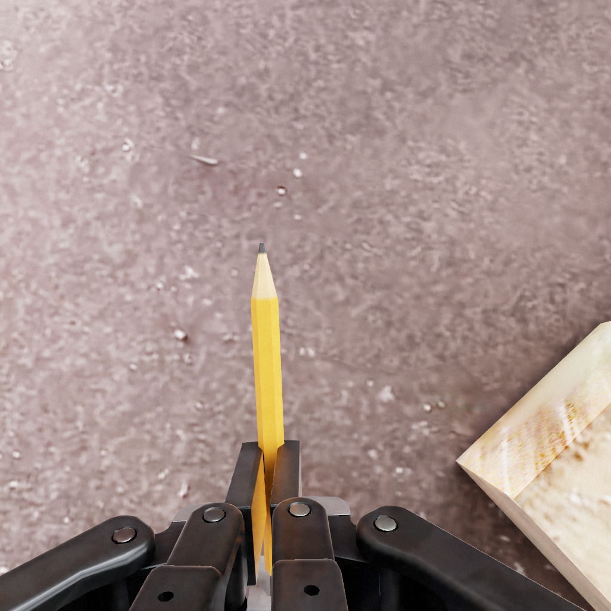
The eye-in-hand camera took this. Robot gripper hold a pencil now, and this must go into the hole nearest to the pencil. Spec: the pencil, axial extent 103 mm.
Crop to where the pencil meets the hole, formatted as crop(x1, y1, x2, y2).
crop(240, 511, 340, 611)
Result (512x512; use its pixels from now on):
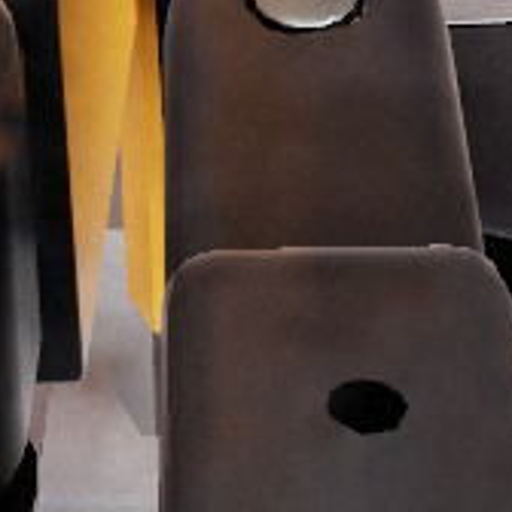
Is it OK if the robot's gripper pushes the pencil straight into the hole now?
Yes. It's lined up and straight, so push it straight in.
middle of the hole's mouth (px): (186, 379)
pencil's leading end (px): (190, 292)
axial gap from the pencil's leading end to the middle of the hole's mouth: 6 mm
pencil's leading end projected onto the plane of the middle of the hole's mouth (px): (192, 376)
